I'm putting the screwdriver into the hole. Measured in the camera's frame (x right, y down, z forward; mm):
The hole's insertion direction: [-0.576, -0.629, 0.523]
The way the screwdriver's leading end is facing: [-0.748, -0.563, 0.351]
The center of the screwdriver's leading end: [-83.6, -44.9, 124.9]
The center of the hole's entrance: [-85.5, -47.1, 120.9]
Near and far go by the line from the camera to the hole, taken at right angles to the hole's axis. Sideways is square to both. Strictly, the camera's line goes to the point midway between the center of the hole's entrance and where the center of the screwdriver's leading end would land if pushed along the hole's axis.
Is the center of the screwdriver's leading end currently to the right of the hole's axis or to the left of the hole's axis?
Right

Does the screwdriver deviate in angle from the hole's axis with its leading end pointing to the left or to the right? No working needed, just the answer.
Left

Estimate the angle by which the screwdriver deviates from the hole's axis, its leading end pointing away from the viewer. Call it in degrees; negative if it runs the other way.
-5

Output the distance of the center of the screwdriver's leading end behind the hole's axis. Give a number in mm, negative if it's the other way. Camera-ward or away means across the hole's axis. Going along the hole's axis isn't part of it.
4.3
